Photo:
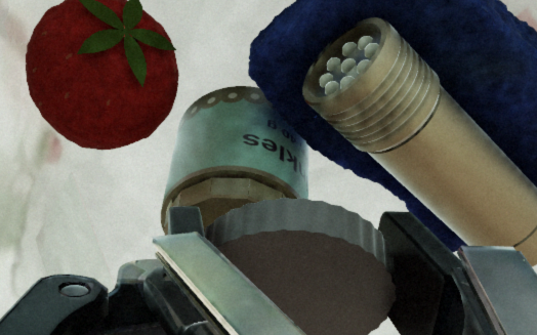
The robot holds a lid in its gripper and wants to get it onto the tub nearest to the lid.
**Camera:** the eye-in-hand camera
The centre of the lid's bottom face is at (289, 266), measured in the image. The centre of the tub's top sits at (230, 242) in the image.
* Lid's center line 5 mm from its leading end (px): (288, 282)
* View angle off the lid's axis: 50°
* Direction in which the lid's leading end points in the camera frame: [0.16, -0.77, 0.62]
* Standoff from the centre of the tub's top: 0.0298 m
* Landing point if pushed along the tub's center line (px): (292, 184)
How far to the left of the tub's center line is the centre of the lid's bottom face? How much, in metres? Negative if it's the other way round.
-0.0165
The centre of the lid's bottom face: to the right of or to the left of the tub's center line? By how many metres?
0.0165 m right
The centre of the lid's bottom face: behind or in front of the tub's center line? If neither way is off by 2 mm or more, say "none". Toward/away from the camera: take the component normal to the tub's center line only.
In front
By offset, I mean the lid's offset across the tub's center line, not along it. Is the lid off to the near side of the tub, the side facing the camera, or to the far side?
near
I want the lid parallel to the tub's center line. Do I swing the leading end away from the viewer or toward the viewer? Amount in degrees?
0°
